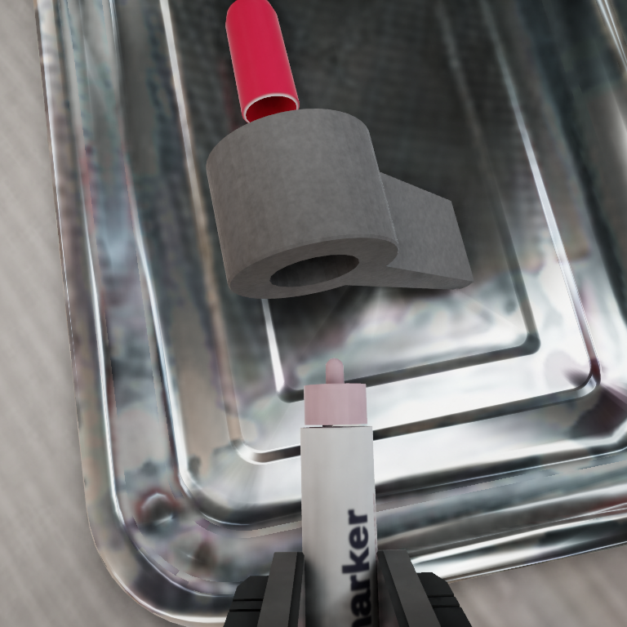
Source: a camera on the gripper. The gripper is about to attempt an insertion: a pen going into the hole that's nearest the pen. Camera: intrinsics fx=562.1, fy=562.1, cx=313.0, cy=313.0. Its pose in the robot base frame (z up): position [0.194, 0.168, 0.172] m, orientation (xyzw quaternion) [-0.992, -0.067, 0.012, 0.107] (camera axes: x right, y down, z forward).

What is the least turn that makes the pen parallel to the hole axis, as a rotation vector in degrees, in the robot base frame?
[-2, -1, 11]
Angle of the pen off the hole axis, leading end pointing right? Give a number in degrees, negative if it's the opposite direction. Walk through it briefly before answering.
Leading end at (334, 358)
50 mm back along its center line: (341, 589)
If it were straight, that would be at (385, 586)
The difference has a component of 44.2 px left
At about 4.67 px/mm, that's 44.2 / 4.67 = 9.5 mm
Its tail end leans asin(9.5 / 50) = 11° that way, so its leading end points right
Final answer: 11
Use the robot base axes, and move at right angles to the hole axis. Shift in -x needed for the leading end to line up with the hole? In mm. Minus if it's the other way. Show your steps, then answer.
Move right ≈ 0.0 mm, along [0.94, 0.34, 0.05]
Move away from the camera ≈ -12.0 mm, along [0.05, 0.02, -1.00]
x: 0.0 × 0.94 + -12.0 × 0.05 = -0.6 mm
Final answer: 0.6
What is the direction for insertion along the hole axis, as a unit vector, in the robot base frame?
[-0.34, 0.94, 0.00]
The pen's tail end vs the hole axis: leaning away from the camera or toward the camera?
away
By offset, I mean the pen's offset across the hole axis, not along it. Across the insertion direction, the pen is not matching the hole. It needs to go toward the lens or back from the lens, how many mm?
Toward the lens, 12.0 mm.
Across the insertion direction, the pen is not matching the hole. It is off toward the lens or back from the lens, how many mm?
Back from the lens, 12.0 mm.
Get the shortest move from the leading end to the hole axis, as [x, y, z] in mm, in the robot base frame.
[-0.6, -0.2, 12.0]
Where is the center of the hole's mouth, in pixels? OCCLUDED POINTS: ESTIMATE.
(314, 271)
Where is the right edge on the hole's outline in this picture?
(359, 261)
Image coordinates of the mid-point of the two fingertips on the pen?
(342, 610)
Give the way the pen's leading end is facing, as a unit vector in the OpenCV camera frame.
[-0.02, -0.98, 0.18]
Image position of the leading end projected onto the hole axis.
(332, 350)
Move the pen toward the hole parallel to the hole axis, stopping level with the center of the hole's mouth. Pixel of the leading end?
(317, 285)
